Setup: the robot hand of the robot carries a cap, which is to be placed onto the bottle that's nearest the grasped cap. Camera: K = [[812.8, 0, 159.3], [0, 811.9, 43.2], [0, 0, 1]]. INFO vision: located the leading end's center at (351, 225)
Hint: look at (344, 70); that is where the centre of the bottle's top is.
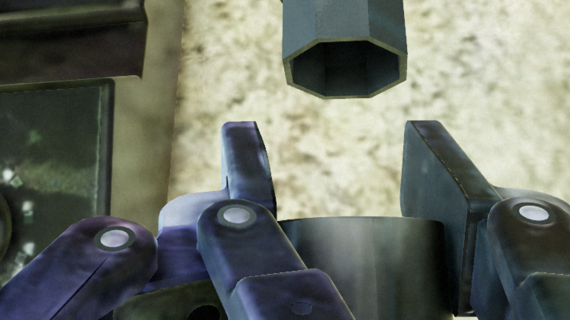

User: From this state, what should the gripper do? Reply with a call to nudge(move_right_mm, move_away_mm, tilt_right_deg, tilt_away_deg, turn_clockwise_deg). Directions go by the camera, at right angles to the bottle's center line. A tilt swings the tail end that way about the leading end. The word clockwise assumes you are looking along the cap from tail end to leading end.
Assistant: nudge(-0.1, 3.3, -1, -15, 0)
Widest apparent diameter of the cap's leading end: 182 px
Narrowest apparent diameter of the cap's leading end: 17 px
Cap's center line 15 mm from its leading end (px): (356, 311)
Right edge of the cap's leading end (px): (444, 223)
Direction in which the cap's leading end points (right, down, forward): [0.01, -0.95, 0.31]
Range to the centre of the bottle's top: 17.4 cm
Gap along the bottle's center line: 35 mm
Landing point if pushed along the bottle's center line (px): (344, 61)
